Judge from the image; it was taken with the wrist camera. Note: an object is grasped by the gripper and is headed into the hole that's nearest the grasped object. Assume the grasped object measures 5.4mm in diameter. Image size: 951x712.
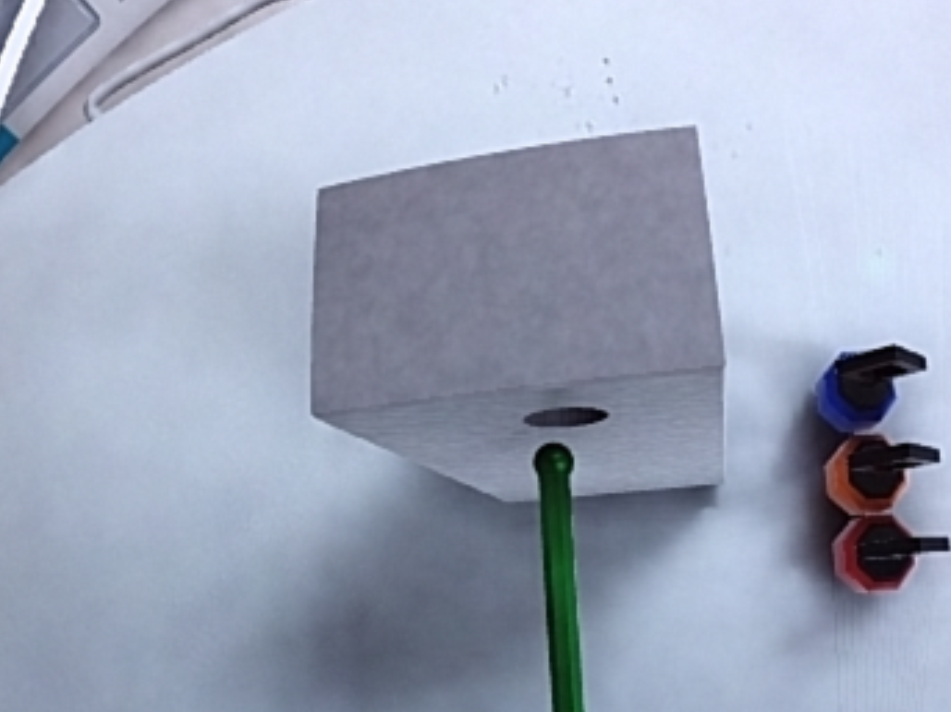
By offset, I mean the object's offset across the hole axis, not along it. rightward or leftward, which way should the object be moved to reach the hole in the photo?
rightward
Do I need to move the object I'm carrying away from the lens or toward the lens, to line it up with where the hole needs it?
I need to move it toward the lens.
